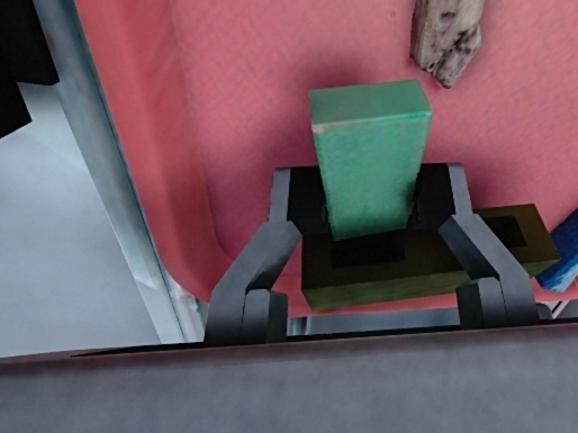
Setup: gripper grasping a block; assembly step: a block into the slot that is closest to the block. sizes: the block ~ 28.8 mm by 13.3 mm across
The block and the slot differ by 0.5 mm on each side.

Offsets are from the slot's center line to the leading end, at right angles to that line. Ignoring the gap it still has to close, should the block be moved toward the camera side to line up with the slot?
Yes
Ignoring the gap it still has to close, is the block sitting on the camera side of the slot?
No
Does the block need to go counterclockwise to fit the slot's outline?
No
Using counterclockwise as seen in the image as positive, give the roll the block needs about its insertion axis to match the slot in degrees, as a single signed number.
-4
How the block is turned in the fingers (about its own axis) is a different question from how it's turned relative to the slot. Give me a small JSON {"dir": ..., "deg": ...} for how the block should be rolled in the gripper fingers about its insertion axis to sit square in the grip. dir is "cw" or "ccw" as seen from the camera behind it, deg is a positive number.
{"dir": "cw", "deg": 8}
